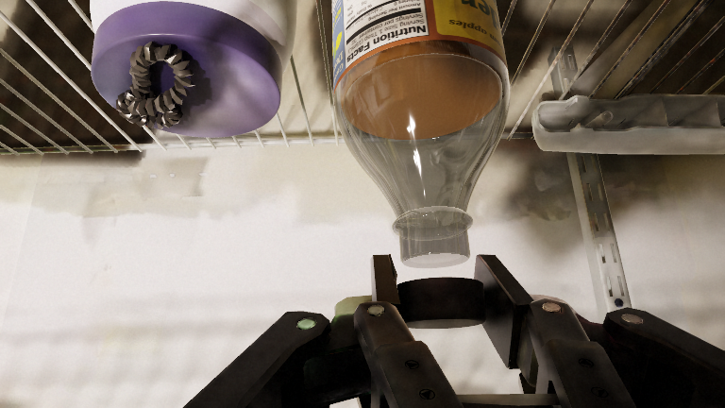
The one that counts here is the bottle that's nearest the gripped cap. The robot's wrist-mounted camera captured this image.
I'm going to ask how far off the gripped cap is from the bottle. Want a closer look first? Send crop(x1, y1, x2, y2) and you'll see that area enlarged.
crop(380, 210, 520, 350)
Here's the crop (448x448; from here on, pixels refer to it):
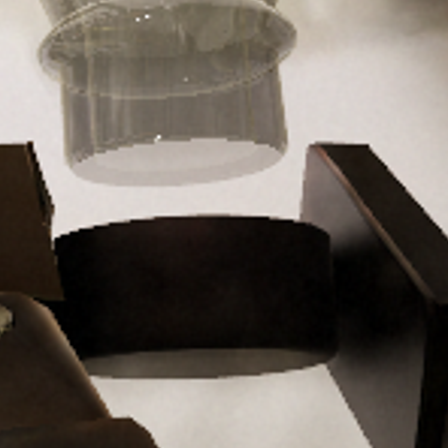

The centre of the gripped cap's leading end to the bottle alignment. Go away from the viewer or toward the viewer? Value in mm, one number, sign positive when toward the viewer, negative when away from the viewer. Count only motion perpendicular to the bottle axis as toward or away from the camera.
-3.1

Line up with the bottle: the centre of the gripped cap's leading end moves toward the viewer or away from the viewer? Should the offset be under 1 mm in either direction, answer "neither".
Away

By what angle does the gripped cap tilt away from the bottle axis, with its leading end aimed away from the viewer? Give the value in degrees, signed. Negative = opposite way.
1

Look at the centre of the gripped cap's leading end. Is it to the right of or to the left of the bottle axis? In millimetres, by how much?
Right, 0.4 mm
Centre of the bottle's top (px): [175, 166]
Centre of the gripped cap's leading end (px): [184, 243]
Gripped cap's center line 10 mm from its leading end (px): [191, 338]
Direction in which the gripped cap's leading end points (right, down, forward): [-0.01, -0.93, 0.36]
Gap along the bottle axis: 9.2 mm
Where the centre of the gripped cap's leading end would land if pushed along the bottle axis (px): [177, 159]
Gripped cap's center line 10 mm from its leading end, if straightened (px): [192, 338]
